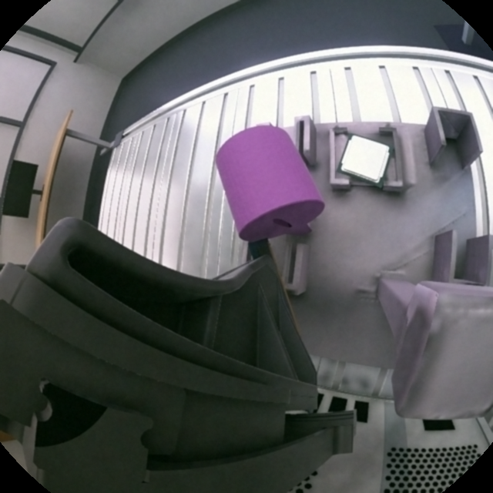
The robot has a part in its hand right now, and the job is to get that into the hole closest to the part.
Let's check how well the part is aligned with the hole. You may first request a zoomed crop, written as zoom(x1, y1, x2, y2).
zoom(190, 190, 320, 320)
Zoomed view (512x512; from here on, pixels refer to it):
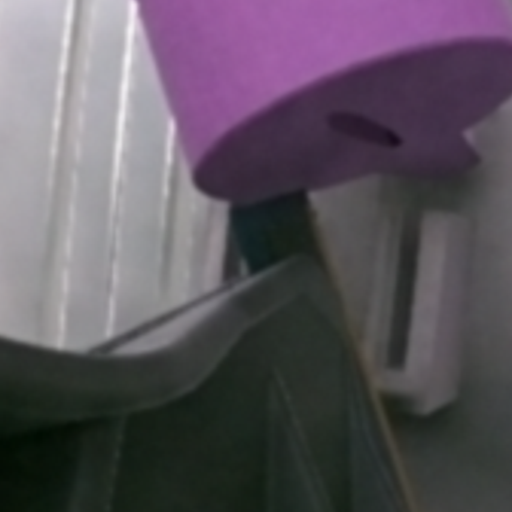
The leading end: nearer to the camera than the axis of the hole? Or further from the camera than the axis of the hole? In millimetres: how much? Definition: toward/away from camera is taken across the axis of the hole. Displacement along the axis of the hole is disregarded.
2.8 mm further
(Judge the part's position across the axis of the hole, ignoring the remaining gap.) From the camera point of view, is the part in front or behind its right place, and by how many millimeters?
Behind, 2.8 mm
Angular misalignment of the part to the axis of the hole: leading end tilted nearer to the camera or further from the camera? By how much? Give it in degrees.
13° nearer
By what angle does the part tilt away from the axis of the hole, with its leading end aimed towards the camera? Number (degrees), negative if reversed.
13
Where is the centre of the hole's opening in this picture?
[367, 131]
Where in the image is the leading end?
[269, 198]
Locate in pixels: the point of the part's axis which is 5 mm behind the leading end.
[280, 228]
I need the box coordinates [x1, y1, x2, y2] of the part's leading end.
[226, 187, 305, 211]
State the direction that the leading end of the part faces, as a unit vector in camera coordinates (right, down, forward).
[-0.34, -0.94, 0.02]
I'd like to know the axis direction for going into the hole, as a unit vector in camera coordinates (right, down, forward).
[-0.30, -0.92, 0.24]
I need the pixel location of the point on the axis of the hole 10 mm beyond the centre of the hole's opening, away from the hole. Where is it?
[390, 191]
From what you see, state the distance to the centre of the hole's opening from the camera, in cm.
13.1 cm
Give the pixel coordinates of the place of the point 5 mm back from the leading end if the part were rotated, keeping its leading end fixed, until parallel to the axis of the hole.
[279, 228]
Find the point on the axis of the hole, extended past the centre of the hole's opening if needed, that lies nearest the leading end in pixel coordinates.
[376, 154]
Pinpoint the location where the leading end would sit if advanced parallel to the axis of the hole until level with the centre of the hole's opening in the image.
[261, 175]
